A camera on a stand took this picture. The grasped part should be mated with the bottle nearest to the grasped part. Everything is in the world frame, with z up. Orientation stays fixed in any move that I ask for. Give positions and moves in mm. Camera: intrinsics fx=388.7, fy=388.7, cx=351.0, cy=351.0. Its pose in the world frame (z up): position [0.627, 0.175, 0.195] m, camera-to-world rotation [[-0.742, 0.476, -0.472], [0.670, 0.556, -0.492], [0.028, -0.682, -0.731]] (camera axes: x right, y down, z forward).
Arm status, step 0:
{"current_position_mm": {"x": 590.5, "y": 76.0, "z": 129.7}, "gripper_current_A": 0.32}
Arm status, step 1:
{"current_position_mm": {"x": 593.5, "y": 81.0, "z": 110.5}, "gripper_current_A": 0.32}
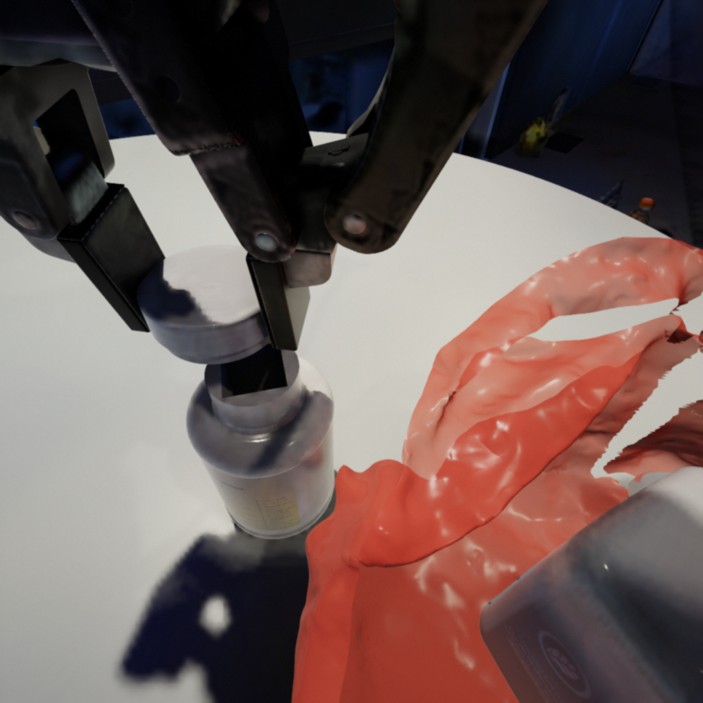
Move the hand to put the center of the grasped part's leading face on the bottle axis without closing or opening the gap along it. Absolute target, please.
{"x": 590.6, "y": 88.8, "z": 110.5}
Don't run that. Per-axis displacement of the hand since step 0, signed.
{"x": 3.0, "y": 5.0, "z": -19.2}
